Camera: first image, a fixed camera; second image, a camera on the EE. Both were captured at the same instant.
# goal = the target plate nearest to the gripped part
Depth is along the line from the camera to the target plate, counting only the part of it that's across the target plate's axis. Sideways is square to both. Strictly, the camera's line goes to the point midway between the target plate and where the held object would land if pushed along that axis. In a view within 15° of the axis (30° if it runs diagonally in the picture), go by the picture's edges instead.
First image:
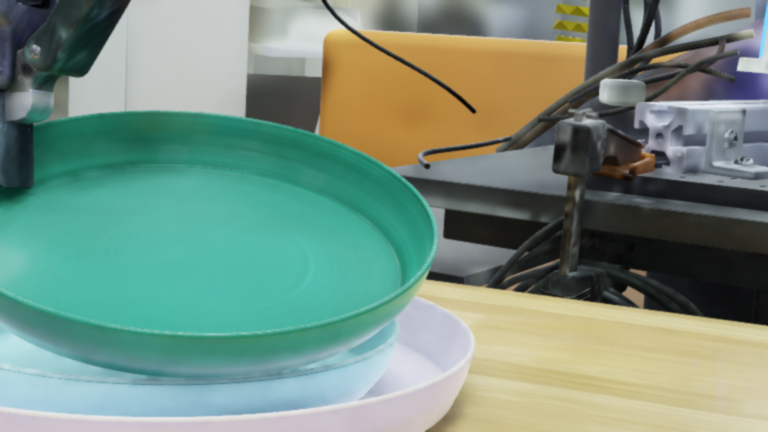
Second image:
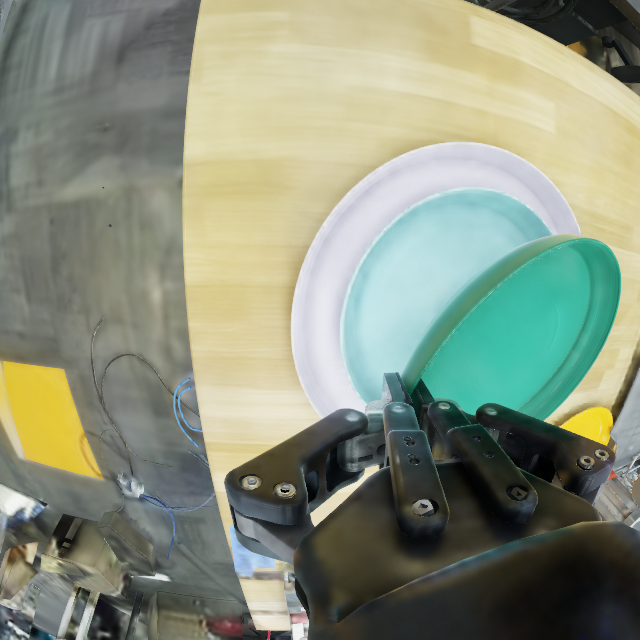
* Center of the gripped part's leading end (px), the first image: [189, 259]
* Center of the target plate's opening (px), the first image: [166, 313]
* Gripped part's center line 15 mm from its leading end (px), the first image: [191, 224]
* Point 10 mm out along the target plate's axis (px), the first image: [167, 288]
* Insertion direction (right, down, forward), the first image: [-0.06, 0.99, 0.15]
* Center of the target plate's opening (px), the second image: [473, 326]
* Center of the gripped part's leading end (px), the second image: [507, 356]
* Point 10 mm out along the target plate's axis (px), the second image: [480, 332]
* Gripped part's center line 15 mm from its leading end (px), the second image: [521, 371]
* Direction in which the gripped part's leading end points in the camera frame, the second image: [-0.24, -0.56, 0.79]
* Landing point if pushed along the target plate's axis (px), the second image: [488, 340]
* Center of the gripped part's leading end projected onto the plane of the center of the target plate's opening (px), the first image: [187, 324]
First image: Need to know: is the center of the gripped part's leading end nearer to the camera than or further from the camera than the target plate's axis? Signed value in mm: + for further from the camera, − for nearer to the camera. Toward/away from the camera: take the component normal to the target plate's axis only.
-17.1
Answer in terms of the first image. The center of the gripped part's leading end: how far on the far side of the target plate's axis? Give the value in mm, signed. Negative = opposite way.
-17.1
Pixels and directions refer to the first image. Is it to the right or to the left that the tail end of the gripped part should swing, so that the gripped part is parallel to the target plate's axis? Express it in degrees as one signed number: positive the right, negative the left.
-1
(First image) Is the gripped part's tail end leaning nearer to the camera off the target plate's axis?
Yes
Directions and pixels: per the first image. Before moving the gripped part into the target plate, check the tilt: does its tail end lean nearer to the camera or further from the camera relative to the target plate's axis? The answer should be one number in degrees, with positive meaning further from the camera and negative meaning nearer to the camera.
-17
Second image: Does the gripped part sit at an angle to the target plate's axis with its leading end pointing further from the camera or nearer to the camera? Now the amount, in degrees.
16 degrees nearer
